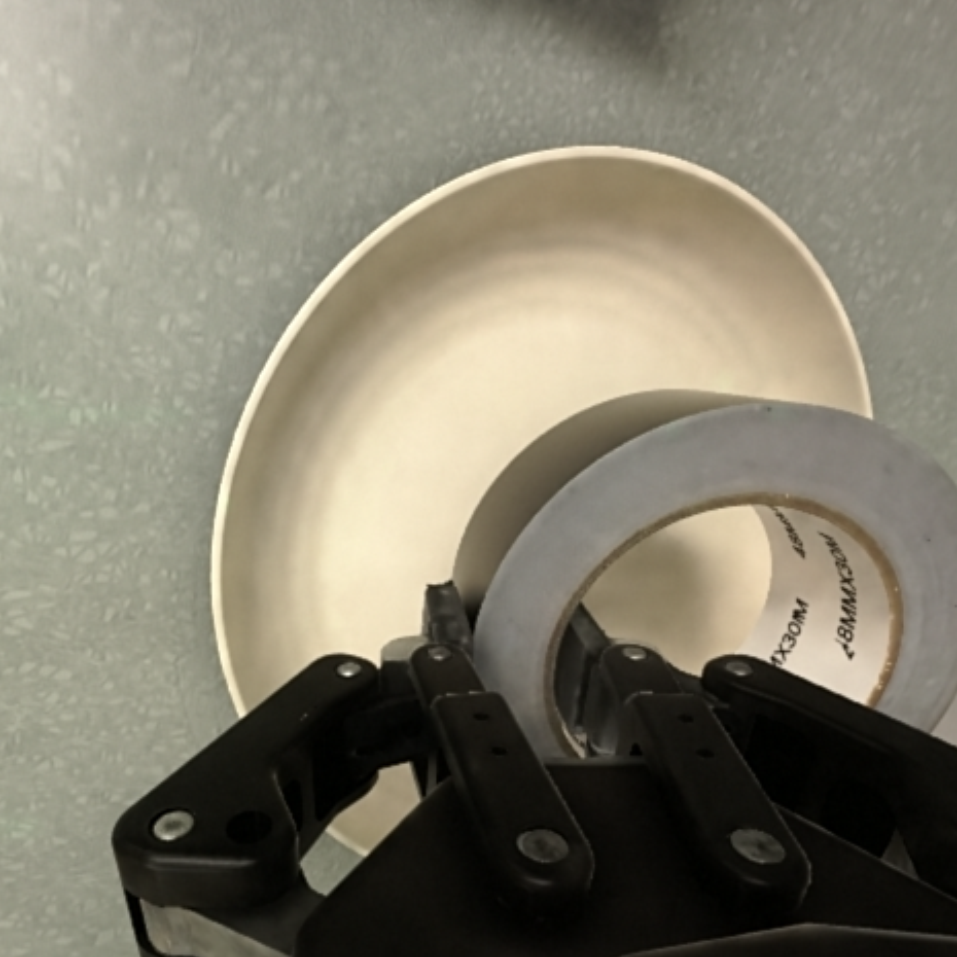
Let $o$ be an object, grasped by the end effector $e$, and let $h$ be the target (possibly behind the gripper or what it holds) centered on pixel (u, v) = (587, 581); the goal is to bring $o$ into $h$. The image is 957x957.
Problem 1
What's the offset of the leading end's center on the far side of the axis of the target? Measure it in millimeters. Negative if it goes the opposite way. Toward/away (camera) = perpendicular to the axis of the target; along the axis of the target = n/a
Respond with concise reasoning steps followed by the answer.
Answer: Leading end at [641, 593], target at [587, 581]
Gap along the axis ≈ 28.1 mm
Pushed straight in, it lands at [588, 573]
Its miss has a component of 2.2 px nearer to the camera
Scale that way ≈ 2.41 px/mm
Offset = 2.2 / 2.41 = 0.9 mm
=> -0.9
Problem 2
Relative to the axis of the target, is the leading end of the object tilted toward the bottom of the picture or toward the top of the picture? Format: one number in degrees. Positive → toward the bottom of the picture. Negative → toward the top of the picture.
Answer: -11
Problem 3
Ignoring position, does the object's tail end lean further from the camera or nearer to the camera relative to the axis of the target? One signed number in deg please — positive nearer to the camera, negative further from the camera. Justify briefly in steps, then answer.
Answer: Leading end at [641, 593]
30 mm back along its center line: [681, 633]
If it were straight, that would be at [715, 622]
The difference has a component of 20.8 px nearer to the camera
At about 2.89 px/mm, that's 20.8 / 2.89 = 7.2 mm
Its tail end leans asin(7.2 / 30) = 14° that way, so its leading end points further from the camera
=> 14
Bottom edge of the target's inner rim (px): [452, 879]
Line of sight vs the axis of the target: 37 deg
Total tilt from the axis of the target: 18 deg
